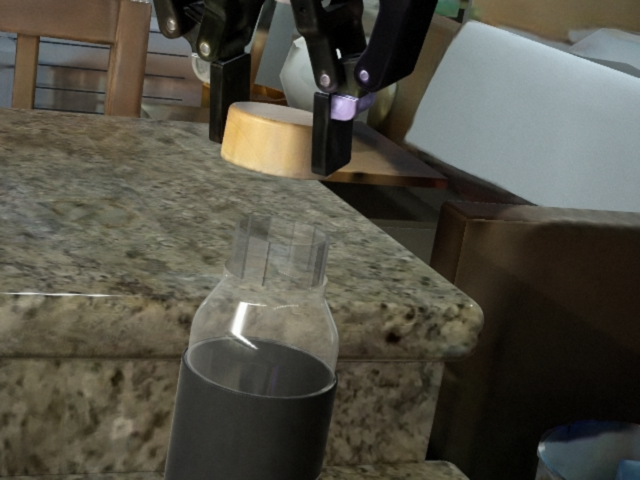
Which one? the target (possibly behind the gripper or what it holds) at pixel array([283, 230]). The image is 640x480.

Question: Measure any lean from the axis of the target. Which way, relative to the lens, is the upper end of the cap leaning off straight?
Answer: Away from the lens
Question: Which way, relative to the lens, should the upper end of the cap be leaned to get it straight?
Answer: Toward the lens
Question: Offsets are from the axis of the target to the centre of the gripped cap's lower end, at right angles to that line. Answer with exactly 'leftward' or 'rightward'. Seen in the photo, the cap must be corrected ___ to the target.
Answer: rightward
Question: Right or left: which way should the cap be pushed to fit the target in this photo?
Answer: It should be pushed to the right.
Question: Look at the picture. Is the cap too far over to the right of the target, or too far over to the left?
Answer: left
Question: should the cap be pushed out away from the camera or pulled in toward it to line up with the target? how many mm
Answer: pulled in toward the camera, 4 mm
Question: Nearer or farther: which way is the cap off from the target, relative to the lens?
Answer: Farther
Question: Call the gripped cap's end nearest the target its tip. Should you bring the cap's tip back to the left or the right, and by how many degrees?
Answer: The right, 2°
